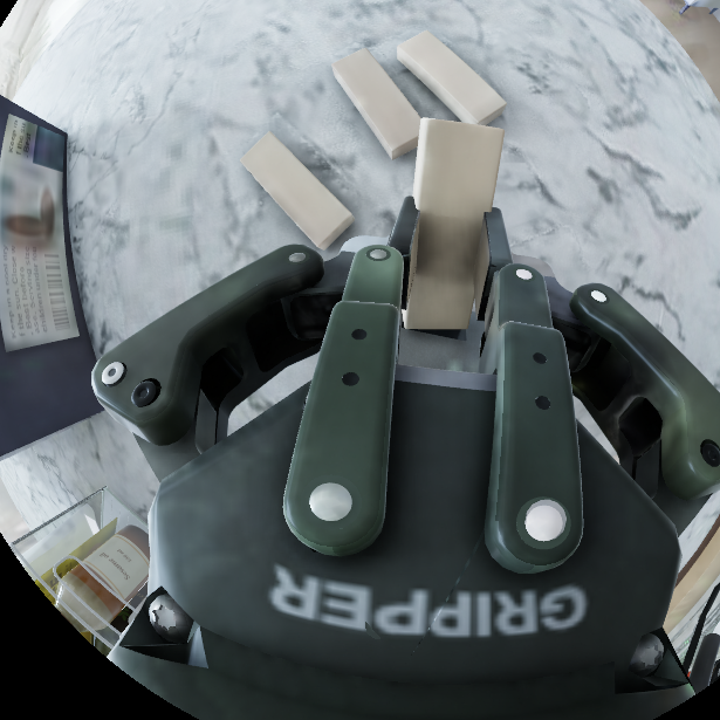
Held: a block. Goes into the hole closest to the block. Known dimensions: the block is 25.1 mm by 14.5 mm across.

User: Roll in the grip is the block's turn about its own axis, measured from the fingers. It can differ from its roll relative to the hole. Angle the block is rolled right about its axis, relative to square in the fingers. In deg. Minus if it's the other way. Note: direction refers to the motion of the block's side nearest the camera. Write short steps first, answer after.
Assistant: Across its leading end, its midline runs from (402, 319) to (464, 319)
Square in the fingers, that would run from (402, 315) to (465, 323)
So it's rolled about 12° right
So: 12
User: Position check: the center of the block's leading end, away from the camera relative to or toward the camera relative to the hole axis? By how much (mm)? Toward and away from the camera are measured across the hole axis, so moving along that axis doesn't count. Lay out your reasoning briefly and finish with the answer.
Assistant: Leading end at (434, 319), hole at (434, 323)
Gap along the axis ≈ 1.7 mm
Pushed straight in, it lands at (433, 322)
Its miss has a component of 0.2 px toward the camera
Scale that way ≈ 1.41 px/mm
Offset = 0.2 / 1.41 = 0.1 mm
So: Toward, 0.1 mm
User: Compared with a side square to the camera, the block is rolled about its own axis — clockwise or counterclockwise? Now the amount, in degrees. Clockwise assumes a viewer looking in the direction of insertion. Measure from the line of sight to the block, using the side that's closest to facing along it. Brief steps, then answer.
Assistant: Across its leading end, its midline runs from (402, 319) to (464, 319)
Square to the camera, that would run from (403, 314) to (465, 324)
So it's rolled about 14° counterclockwise
So: Counterclockwise, 14°
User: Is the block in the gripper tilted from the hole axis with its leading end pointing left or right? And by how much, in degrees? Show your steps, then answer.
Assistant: Leading end at (434, 319)
50 mm back along its center line: (451, 196)
If it were straight, that would be at (468, 199)
The difference has a component of 16.6 px left
At about 2.96 px/mm, that's 16.6 / 2.96 = 5.6 mm
Its tail end leans asin(5.6 / 50) = 6° that way, so its leading end points right
So: Right, 6°
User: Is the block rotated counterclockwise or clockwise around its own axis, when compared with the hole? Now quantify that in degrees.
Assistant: Counterclockwise, 11°
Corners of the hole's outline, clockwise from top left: (405, 306), (464, 318), (466, 341), (400, 327)
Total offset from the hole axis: 0.7 mm
